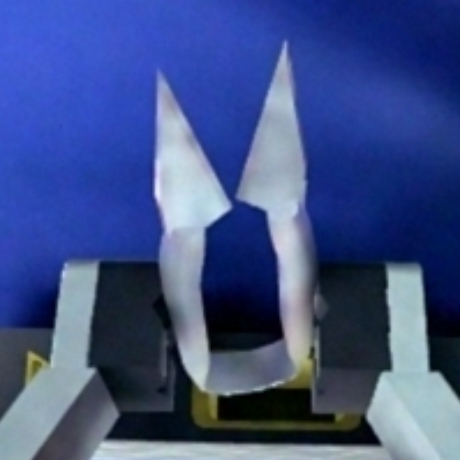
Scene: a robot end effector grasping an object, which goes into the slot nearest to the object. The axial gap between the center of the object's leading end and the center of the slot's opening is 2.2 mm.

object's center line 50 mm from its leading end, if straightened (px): x=240, y=277
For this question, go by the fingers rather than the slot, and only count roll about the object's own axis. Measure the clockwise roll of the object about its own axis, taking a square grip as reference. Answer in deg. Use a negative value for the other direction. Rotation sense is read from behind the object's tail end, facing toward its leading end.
-11
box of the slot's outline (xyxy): [208, 357, 345, 422]
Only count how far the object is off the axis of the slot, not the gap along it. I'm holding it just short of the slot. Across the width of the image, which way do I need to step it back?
To the right.
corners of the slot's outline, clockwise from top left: x=210, y=357, x=345, y=360, x=345, y=422, x=208, y=420
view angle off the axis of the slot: 14°
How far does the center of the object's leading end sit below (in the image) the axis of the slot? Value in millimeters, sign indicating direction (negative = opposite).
-2.9
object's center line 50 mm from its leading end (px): x=239, y=273
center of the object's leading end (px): x=248, y=372
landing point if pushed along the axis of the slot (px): x=248, y=374
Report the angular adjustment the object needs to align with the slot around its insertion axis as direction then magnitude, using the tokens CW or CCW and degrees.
CW 11
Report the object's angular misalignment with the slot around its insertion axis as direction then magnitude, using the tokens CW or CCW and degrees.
CCW 11
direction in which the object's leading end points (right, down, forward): [-0.05, 0.31, 0.95]
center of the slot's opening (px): x=277, y=389
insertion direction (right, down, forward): [-0.06, 0.30, 0.95]
